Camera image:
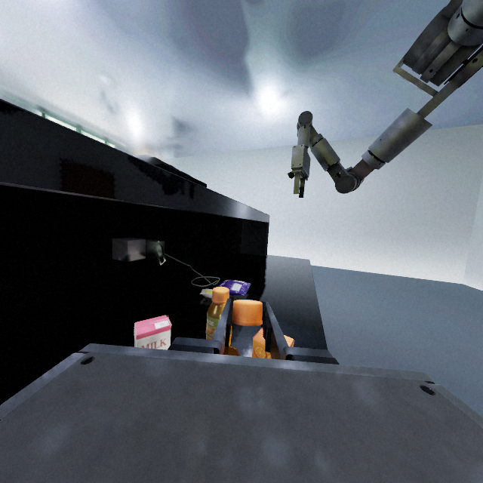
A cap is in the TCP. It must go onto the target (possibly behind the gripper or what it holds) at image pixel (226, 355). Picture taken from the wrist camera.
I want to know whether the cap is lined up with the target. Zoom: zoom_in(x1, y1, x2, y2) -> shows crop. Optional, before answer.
zoom_in(200, 290, 300, 390)
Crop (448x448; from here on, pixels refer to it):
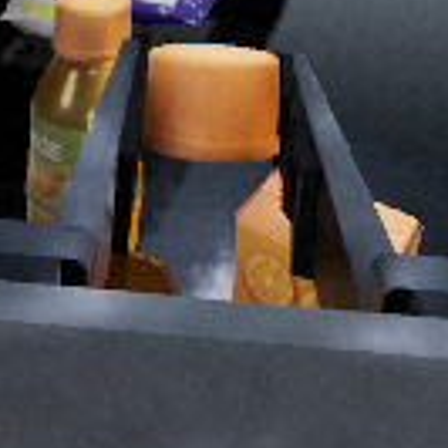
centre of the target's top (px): (119, 292)
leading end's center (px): (210, 142)
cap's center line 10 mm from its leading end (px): (212, 94)
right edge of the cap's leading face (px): (279, 146)
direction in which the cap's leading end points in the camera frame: [-0.05, 0.98, -0.21]

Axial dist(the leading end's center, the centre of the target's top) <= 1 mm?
no
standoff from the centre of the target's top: 23.0 mm
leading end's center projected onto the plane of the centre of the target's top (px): (203, 239)

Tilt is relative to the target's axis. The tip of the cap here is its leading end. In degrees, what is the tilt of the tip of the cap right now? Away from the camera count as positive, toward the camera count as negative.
-18°

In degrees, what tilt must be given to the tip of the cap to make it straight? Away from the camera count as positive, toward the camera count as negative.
+18°

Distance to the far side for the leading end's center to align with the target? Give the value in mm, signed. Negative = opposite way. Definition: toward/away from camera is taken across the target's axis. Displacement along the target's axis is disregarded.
-16.7

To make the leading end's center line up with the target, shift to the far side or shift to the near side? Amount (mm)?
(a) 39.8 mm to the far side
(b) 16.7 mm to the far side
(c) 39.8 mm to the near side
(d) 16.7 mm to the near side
d
